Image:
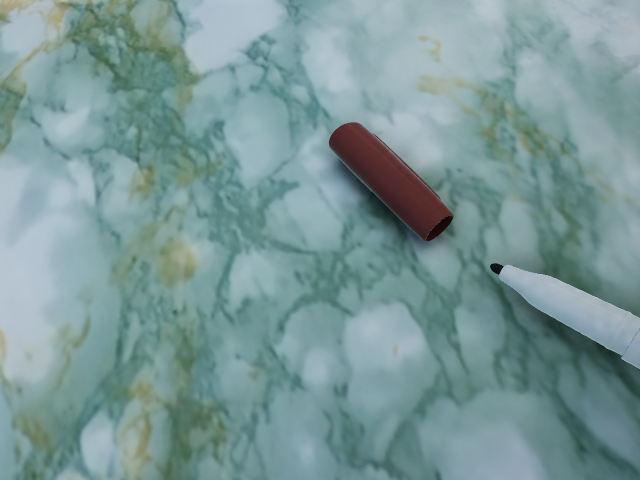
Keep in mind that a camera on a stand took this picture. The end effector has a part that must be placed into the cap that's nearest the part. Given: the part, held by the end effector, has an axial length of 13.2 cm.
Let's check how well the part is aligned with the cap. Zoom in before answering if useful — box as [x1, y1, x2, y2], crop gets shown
[380, 140, 610, 370]
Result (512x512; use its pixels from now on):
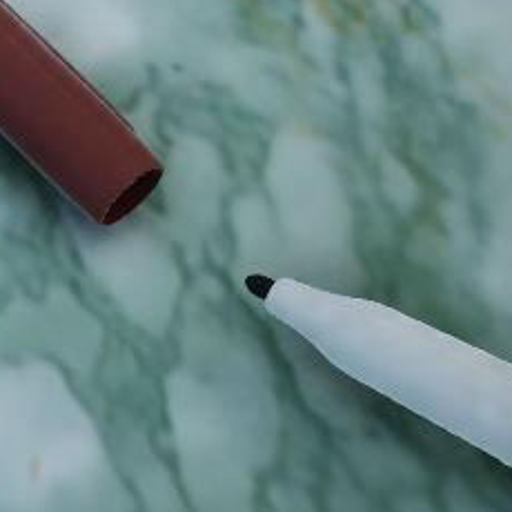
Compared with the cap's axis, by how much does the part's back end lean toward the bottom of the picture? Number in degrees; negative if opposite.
-17
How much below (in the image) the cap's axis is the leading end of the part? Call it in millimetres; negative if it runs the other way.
-2
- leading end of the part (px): (245, 278)
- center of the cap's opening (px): (132, 196)
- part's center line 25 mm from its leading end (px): (478, 397)
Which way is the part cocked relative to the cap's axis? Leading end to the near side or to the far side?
far side
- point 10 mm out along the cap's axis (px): (192, 255)
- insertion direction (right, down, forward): [-0.59, -0.70, 0.40]
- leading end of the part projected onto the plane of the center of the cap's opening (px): (144, 180)
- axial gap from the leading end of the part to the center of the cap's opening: 16 mm
